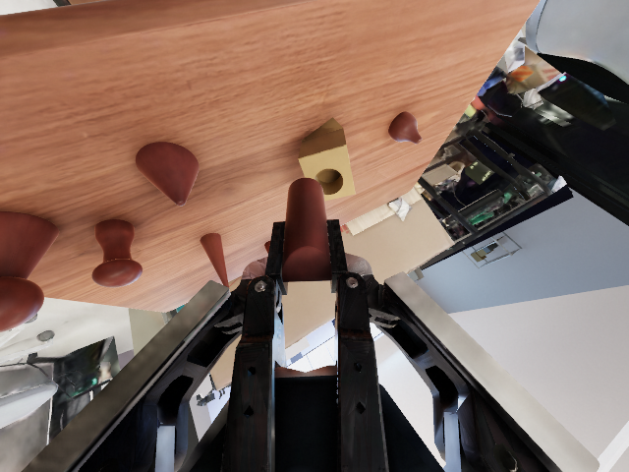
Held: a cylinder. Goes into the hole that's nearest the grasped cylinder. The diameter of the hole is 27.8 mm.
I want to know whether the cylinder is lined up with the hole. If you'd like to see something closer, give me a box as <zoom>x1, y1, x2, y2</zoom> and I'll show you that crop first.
<zoom>190, 100, 410, 320</zoom>
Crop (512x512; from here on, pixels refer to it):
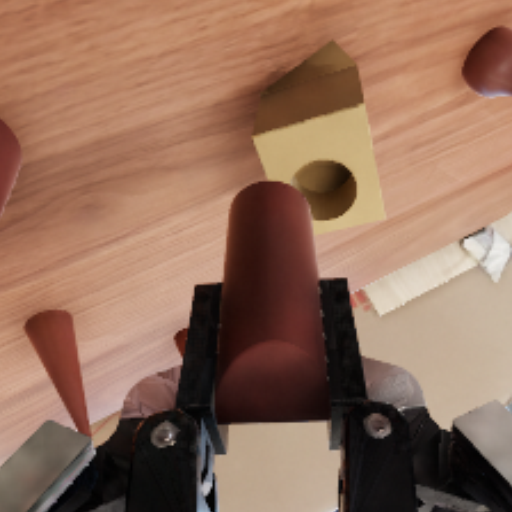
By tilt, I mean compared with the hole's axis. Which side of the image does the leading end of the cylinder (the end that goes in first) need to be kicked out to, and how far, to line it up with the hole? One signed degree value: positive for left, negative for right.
-4.9°
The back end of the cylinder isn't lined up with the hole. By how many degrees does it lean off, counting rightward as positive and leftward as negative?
+4.9°
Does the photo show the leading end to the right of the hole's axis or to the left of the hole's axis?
Left
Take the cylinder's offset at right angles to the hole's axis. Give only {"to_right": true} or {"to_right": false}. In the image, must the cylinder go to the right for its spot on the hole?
{"to_right": true}
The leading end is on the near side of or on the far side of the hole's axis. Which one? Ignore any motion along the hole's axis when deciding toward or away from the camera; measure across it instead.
Near side
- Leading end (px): [270, 217]
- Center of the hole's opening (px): [323, 191]
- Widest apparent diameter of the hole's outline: 68 px
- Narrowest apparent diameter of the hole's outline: 61 px
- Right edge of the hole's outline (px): [357, 193]
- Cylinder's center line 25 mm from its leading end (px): [271, 267]
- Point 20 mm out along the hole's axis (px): [323, 220]
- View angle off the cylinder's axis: 34.3 degrees
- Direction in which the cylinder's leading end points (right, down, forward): [-0.04, -0.73, 0.68]
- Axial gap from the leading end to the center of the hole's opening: 38.4 mm
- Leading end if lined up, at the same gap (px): [323, 250]
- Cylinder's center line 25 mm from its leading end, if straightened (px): [263, 266]
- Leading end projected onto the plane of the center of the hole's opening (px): [277, 160]
